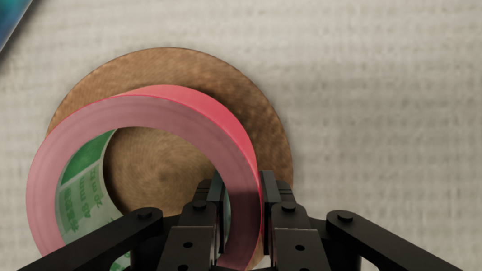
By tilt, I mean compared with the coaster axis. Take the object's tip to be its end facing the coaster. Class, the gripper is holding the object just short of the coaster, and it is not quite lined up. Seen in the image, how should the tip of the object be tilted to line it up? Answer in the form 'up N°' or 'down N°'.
down 7°
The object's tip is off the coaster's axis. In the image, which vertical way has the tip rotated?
Up
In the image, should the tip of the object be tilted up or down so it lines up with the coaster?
down
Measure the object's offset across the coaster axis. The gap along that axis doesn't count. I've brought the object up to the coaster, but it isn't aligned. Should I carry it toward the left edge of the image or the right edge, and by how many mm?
The left edge, 5.3 mm
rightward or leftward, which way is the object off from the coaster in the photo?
rightward
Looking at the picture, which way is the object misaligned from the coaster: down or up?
Up
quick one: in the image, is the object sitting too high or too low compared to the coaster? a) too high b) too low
a
